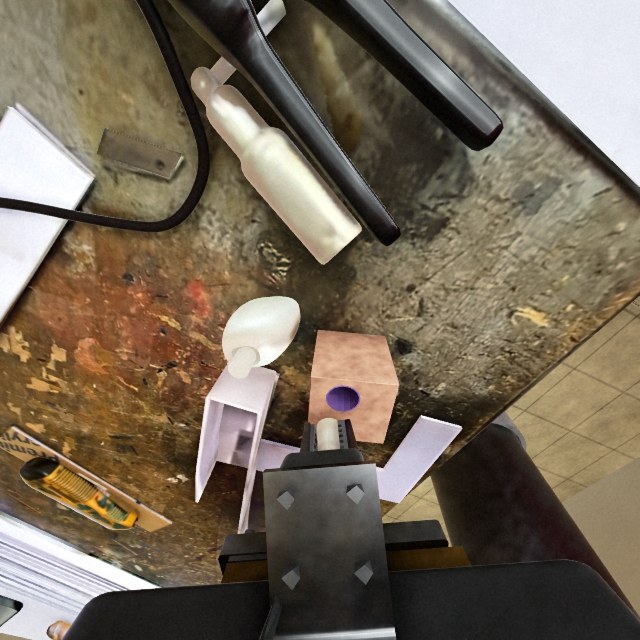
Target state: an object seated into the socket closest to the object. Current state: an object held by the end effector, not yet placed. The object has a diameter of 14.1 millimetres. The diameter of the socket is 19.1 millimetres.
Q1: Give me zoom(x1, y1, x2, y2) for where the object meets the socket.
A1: zoom(290, 370, 390, 470)
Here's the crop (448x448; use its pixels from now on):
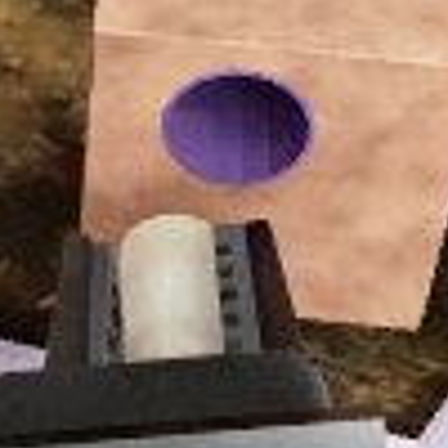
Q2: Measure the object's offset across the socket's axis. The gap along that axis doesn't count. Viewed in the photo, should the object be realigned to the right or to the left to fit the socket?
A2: Right
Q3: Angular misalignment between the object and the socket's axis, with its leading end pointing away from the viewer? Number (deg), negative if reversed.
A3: 3
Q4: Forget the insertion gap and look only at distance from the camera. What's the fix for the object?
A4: Move it toward the camera.
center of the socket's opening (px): [237, 129]
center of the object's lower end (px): [173, 254]
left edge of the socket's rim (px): [165, 127]
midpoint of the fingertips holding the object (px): [176, 308]
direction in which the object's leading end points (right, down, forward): [0.00, -0.42, 0.91]
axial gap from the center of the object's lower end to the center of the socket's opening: 11 mm
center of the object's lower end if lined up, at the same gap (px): [238, 194]
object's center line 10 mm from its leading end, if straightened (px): [170, 320]
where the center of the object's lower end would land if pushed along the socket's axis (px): [176, 188]
